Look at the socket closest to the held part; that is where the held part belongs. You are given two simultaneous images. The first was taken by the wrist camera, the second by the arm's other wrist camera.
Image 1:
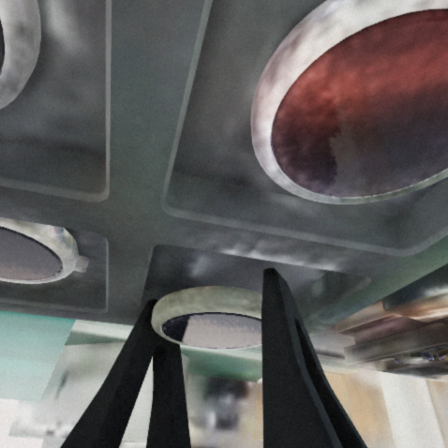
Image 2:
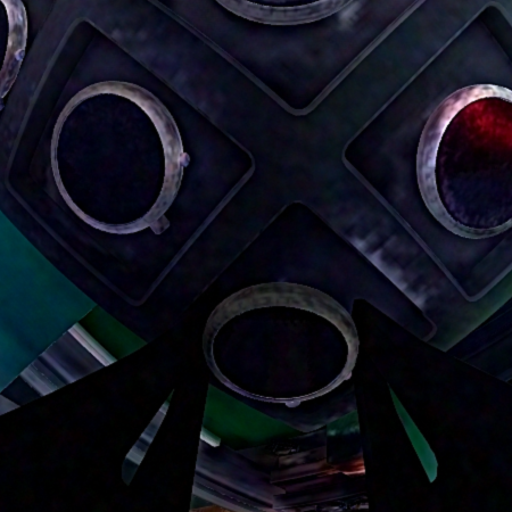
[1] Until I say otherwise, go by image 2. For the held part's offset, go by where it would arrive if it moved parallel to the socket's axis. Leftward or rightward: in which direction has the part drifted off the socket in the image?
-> Leftward
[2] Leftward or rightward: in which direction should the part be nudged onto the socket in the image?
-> Rightward
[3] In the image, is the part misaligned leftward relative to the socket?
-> Yes
